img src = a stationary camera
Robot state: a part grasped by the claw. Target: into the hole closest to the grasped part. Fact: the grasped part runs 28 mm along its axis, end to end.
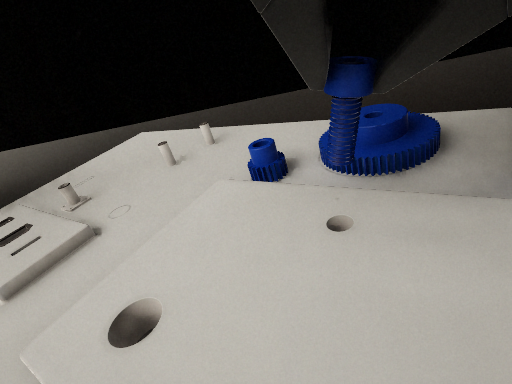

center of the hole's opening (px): (339, 222)
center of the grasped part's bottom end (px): (339, 159)
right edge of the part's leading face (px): (353, 160)
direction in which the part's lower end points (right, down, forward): [0.04, 0.85, 0.53]
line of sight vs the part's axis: 64°
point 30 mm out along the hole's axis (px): (326, 143)
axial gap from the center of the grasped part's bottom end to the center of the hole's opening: 23.9 mm
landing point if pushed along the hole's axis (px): (348, 221)
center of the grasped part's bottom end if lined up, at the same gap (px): (329, 162)
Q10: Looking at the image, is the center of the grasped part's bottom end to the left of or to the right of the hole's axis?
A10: right
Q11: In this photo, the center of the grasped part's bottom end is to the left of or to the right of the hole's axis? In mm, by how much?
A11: 3.0 mm right
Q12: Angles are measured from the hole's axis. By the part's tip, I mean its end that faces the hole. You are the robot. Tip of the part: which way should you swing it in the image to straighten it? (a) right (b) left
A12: a
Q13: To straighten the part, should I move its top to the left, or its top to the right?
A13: Top to the left
